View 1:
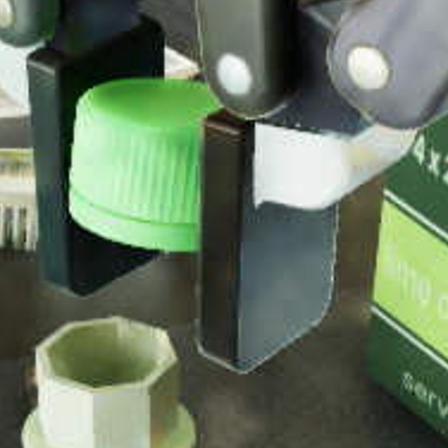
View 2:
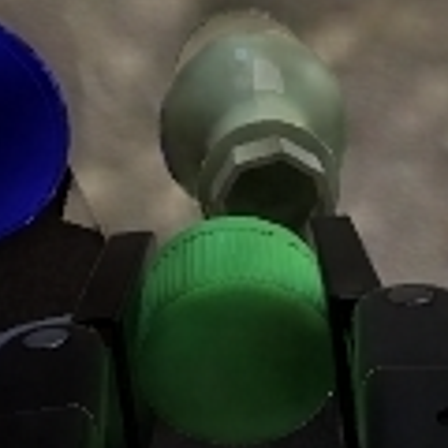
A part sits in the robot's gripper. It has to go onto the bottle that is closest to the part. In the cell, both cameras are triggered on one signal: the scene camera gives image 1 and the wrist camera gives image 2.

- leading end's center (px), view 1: (163, 214)
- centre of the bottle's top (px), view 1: (105, 353)
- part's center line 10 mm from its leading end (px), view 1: (171, 144)
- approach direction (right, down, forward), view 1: [0.04, 0.85, 0.53]
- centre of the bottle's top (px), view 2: (274, 212)
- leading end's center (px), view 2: (234, 298)
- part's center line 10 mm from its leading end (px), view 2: (237, 340)
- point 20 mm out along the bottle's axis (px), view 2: (283, 255)
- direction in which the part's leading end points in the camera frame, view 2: [-0.02, -0.38, 0.92]
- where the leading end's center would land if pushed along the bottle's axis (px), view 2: (232, 241)
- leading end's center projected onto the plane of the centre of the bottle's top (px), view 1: (163, 359)

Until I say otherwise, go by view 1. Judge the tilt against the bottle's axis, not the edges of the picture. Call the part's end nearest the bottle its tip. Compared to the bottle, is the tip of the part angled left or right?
Left.

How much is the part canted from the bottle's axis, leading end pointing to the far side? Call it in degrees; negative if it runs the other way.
-7

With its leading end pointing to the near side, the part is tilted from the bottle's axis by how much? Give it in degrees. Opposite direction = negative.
7

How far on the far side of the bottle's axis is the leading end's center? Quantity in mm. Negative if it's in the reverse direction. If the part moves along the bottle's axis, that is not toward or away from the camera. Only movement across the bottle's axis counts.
-1.8

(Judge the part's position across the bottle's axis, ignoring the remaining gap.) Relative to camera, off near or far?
Near

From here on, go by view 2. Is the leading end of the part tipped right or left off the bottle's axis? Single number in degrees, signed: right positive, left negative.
0
